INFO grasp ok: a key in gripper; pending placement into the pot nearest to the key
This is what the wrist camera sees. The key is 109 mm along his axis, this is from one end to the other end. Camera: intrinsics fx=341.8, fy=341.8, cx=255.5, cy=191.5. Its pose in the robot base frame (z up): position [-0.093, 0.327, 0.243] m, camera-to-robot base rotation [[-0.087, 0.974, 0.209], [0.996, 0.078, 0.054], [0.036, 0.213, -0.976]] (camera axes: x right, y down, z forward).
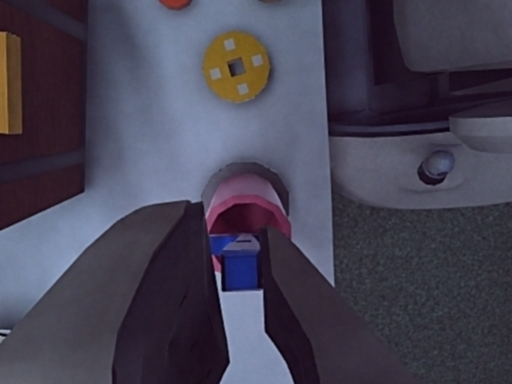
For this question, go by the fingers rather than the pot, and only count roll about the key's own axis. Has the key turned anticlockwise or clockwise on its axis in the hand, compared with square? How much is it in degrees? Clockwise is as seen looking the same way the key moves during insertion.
2 degrees clockwise
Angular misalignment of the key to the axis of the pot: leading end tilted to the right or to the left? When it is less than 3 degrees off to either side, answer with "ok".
ok
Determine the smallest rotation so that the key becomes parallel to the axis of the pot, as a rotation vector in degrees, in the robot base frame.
[-3, 17, 0]
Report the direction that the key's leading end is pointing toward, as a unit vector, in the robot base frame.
[0.30, 0.04, -0.95]
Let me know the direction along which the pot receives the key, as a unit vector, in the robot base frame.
[0.00, 0.00, -1.00]
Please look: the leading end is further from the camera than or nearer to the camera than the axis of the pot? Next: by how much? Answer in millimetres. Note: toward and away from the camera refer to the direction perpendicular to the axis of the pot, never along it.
0.1 mm nearer
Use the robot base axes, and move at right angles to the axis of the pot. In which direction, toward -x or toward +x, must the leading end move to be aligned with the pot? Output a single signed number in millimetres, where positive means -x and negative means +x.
-0.1
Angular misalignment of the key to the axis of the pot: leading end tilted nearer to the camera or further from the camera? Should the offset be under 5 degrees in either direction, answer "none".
further
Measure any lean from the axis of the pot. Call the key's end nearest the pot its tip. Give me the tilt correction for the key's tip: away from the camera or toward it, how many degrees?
Toward the camera, 17°
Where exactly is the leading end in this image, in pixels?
(247, 240)
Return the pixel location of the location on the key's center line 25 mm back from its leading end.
(246, 244)
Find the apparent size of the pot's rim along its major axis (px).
76
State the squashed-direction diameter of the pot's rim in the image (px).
71
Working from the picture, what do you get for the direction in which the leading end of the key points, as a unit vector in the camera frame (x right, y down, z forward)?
[-0.02, 0.09, 1.00]
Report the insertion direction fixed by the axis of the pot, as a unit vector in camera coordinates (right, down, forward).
[-0.04, -0.21, 0.98]
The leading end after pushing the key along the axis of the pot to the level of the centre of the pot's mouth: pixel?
(246, 238)
